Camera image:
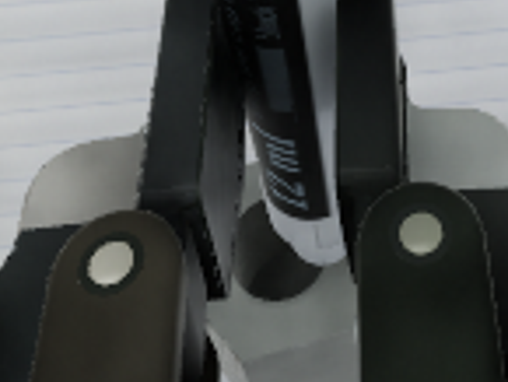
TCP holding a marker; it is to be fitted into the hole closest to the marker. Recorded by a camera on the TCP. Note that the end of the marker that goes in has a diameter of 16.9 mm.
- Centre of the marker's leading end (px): (323, 229)
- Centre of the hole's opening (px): (278, 246)
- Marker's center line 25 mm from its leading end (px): (312, 163)
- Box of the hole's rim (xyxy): [227, 195, 329, 301]
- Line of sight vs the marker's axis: 23°
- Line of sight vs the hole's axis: 22°
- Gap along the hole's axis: 3.5 mm
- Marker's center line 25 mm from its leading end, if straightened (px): (312, 165)
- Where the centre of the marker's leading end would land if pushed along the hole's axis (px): (324, 237)
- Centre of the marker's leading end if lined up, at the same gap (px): (276, 238)
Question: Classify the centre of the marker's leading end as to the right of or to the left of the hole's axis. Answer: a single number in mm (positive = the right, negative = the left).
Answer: 8.3
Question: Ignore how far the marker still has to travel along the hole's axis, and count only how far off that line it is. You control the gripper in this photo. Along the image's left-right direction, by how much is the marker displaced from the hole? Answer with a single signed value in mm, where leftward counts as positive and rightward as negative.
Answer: -8.3 mm
